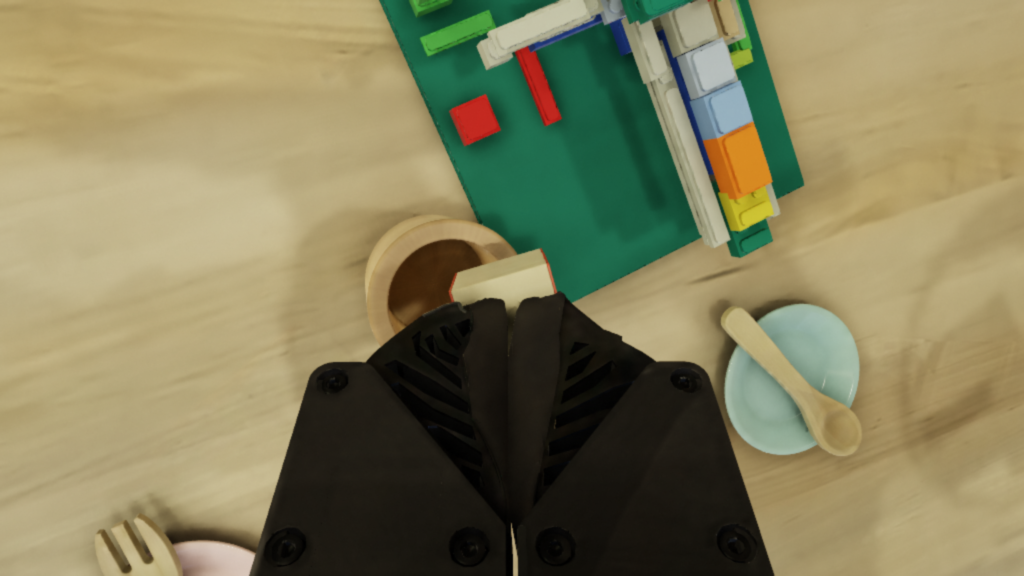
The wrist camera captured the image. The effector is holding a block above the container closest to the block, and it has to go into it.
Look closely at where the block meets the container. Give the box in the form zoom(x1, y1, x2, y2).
zoom(270, 160, 660, 550)
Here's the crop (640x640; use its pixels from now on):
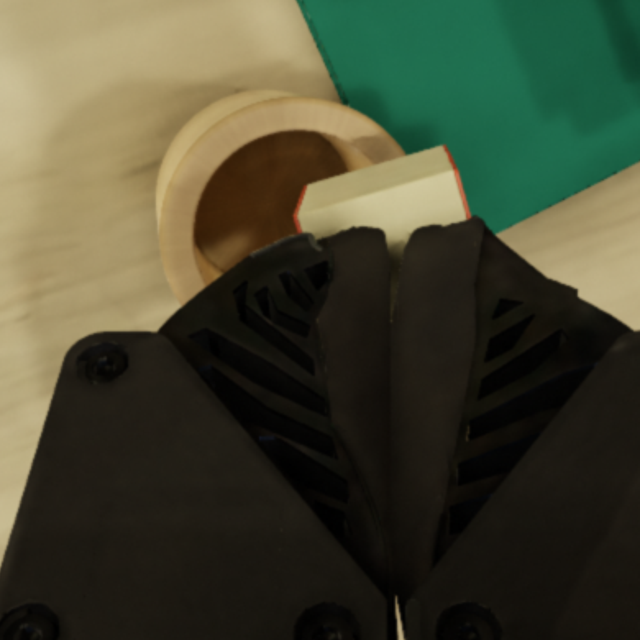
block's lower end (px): (394, 230)
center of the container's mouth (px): (298, 233)
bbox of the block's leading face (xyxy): [304, 143, 483, 314]
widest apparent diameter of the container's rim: 207 px
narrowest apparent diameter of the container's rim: 200 px
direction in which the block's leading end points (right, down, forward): [-0.02, -0.21, 0.98]

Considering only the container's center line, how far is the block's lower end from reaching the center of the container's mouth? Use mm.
Can't tell exactly when looking along the axis: about 2 to 25 mm. A side view would help.
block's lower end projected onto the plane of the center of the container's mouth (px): (380, 221)

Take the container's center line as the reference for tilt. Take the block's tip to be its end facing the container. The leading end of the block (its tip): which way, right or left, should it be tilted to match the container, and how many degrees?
Left, 13°

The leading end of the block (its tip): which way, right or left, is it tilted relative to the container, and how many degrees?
Right, 13°

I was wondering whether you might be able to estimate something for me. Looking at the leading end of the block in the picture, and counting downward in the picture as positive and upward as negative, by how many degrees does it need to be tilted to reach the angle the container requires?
+4°

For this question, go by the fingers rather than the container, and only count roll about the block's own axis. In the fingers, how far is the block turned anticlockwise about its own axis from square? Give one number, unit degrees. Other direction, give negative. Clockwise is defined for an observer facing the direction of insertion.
16

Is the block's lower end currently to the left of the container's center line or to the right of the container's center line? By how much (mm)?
right, 18 mm

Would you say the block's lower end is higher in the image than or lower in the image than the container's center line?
higher
